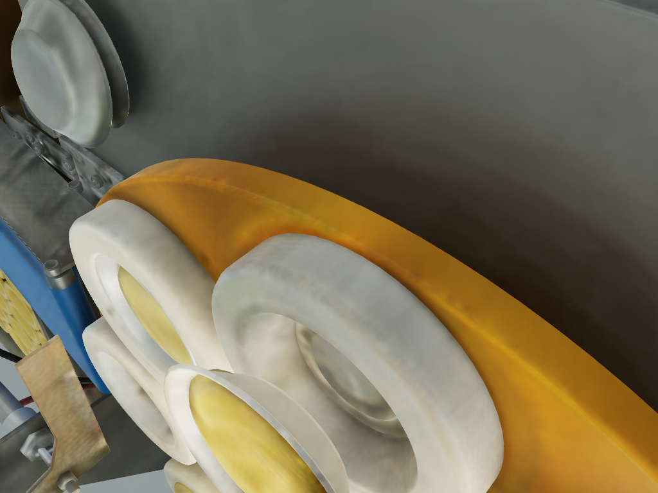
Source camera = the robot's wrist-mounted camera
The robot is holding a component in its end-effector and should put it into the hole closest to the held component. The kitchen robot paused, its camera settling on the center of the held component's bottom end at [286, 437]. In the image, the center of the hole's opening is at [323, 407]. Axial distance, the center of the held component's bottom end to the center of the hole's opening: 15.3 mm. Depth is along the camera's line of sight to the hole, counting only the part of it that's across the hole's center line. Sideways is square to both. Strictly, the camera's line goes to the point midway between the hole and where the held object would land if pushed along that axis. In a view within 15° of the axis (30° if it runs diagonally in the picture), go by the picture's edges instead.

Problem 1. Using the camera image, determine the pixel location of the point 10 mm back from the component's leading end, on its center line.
[263, 461]
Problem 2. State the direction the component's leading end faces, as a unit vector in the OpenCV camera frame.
[0.63, -0.51, 0.58]
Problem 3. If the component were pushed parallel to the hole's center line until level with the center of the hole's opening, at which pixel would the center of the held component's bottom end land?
[321, 403]
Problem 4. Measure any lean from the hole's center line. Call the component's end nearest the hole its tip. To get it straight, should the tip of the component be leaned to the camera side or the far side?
Lean it 3° to the camera side.
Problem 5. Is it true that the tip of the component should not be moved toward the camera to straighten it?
No
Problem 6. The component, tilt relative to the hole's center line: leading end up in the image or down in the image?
up
